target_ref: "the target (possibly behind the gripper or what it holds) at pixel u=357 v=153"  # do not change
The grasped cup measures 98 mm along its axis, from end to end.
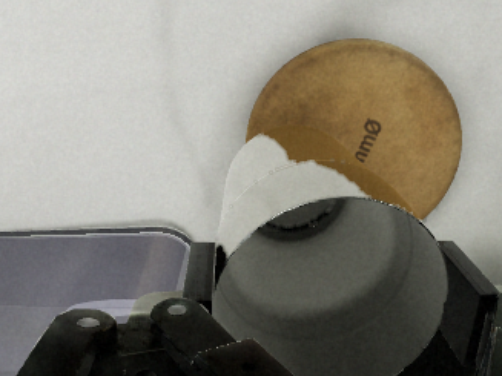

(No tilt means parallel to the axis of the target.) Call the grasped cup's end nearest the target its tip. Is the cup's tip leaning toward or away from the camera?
It's leaning away from the camera.
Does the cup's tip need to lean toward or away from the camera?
It needs to lean toward the camera.
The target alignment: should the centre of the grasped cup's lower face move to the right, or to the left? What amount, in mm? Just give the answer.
Right, 31.8 mm
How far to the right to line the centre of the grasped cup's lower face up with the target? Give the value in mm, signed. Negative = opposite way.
31.8
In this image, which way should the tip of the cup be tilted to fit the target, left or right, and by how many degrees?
Right, 6.8 degrees
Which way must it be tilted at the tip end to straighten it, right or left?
right
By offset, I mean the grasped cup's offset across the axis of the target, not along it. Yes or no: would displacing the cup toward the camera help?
Yes
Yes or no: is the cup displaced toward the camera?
No
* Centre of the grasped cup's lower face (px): (289, 182)
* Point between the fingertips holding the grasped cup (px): (319, 266)
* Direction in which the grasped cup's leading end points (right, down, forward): [0.01, -0.36, 0.93]
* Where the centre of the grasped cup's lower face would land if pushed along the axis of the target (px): (288, 172)
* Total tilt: 7.8°
